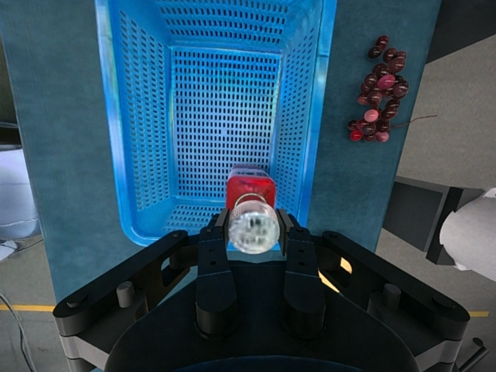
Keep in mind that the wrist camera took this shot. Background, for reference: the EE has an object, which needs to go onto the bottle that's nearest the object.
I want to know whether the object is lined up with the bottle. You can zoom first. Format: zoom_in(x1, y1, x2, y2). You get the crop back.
zoom_in(190, 180, 290, 280)
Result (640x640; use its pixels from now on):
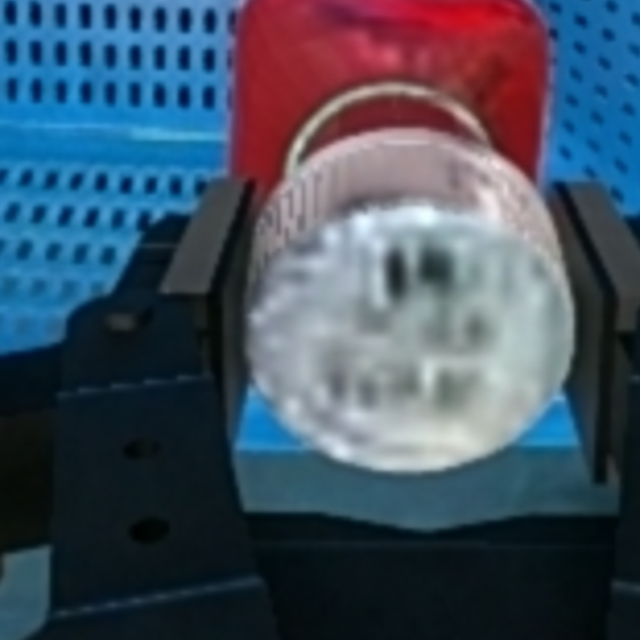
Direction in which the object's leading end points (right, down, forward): [0.00, -0.38, 0.93]
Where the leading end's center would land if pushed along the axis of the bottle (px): [395, 212]
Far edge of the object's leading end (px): [425, 388]
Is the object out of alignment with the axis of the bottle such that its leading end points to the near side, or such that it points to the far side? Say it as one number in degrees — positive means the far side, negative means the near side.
-9
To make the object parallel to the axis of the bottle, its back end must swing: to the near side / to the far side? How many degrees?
Near side, 9°
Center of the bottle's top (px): [399, 234]
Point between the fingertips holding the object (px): [404, 263]
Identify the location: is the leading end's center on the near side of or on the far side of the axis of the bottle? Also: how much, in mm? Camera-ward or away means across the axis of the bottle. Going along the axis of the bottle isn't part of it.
Near side, 4 mm
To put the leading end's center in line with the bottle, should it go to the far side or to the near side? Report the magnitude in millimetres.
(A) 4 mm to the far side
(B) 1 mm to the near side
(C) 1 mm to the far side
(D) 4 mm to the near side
A
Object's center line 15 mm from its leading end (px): [407, 338]
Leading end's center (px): [404, 266]
